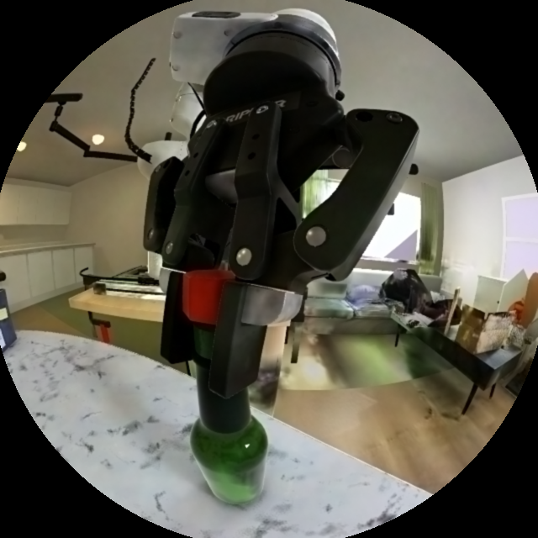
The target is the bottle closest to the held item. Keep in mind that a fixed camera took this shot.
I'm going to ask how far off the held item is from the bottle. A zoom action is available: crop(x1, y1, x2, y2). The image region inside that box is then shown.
crop(150, 260, 270, 380)
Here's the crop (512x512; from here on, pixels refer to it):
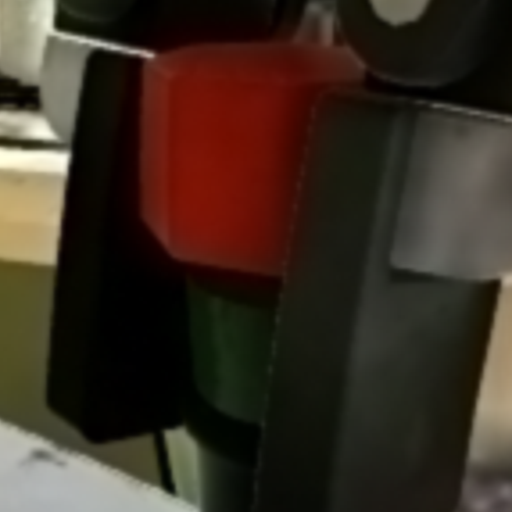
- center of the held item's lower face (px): (280, 221)
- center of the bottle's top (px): (293, 261)
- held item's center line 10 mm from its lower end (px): (280, 110)
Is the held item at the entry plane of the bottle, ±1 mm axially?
no
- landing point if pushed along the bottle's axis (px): (282, 270)
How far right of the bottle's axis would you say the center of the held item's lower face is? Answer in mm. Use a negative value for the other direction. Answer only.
-1.1
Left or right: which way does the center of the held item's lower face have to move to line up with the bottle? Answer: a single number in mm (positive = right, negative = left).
1.1
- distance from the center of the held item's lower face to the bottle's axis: 2.2 mm
